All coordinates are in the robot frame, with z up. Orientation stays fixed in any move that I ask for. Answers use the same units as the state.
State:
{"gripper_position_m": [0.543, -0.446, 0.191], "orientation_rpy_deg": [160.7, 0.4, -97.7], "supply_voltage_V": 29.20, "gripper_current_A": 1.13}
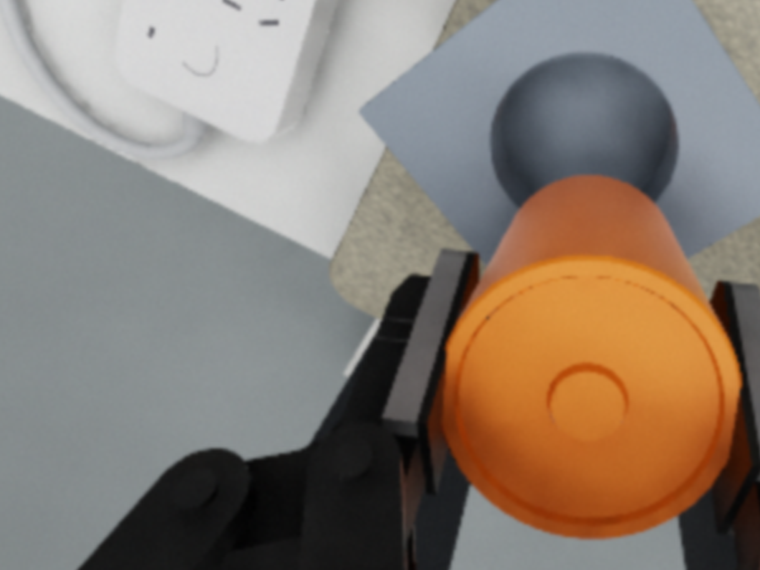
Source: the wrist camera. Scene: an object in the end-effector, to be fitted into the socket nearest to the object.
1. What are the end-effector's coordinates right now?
[0.543, -0.446, 0.191]
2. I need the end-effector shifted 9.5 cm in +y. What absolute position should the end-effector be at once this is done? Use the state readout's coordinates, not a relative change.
[0.543, -0.351, 0.191]
